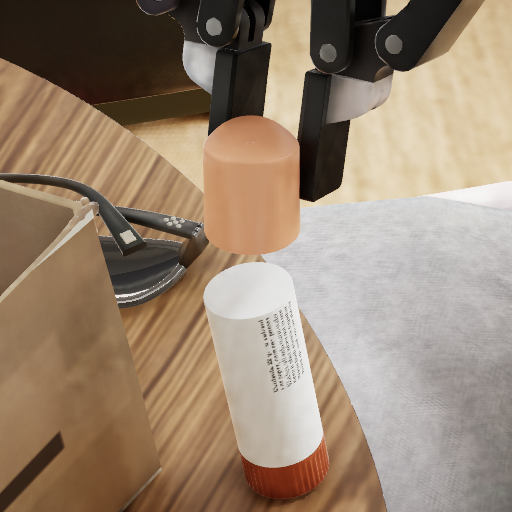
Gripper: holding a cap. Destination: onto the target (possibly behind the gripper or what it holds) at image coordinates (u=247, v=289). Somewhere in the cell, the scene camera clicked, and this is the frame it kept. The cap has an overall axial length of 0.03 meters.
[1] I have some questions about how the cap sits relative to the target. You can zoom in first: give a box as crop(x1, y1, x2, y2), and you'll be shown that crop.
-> crop(120, 140, 370, 390)
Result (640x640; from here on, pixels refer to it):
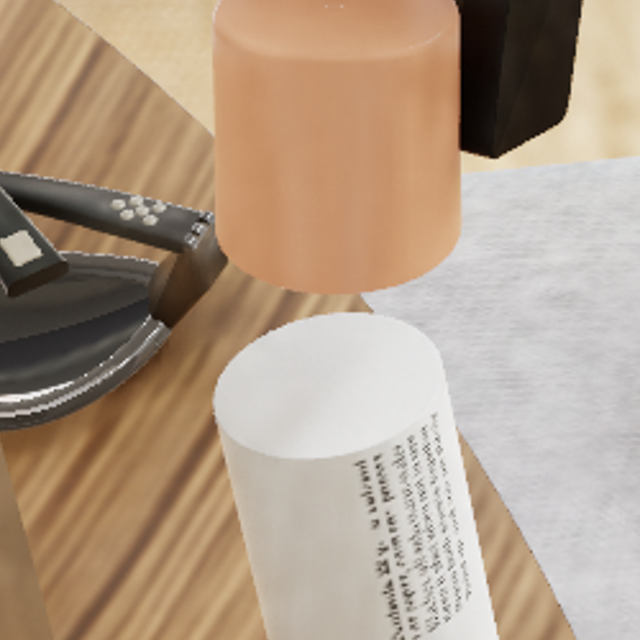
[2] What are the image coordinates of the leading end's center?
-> [338, 227]
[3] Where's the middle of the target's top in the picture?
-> [327, 383]
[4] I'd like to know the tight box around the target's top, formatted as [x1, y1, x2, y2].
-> [212, 312, 441, 459]
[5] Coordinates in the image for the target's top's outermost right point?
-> [442, 358]
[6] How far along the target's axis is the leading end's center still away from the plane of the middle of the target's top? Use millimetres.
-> 22.6 mm
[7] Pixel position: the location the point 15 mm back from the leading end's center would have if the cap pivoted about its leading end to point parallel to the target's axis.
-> [315, 119]
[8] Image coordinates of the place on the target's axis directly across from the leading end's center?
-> [292, 227]
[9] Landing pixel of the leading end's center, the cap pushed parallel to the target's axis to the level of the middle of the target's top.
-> [372, 383]
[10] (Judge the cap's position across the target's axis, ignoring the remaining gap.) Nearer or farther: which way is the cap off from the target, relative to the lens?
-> Nearer
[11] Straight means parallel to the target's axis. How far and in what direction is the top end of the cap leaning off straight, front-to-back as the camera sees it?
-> 2° away from the camera
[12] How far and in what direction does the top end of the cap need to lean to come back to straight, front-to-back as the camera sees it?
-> 2° toward the camera
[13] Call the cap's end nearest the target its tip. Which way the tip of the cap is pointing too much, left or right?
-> It points too much to the left.
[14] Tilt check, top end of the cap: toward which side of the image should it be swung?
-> Left
